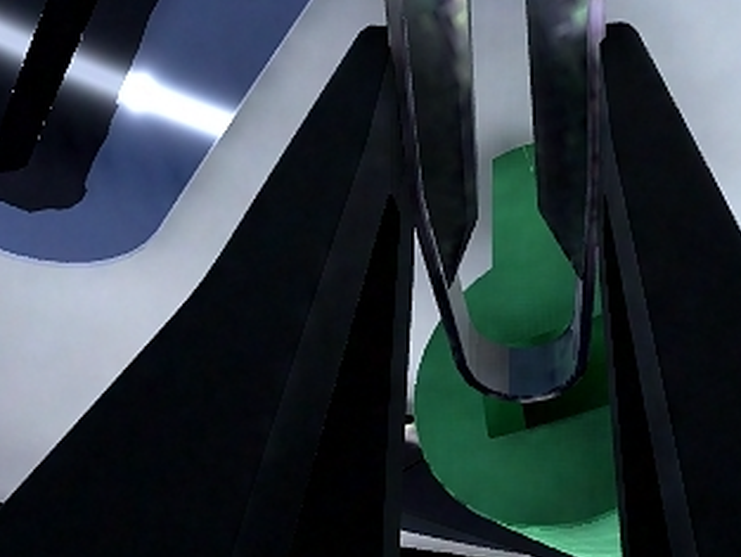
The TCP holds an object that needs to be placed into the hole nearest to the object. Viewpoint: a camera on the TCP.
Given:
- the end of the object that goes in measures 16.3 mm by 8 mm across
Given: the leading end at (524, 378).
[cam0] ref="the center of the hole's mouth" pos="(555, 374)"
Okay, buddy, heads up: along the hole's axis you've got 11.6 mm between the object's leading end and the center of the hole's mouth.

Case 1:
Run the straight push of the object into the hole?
Not yet. Tilt the object's back end 21° left and 15° toward the bottom of the picture, pivoting on its leading end. Twist it 5° counterclockwise, as seen from its back end. Move the object 5 mm toward the top of the picture. Then slide it straight in.
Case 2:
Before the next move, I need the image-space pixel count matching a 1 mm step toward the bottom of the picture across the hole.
6.5
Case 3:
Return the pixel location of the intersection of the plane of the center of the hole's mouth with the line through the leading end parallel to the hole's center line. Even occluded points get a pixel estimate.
(558, 406)
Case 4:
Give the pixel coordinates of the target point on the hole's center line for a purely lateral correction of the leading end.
(521, 343)
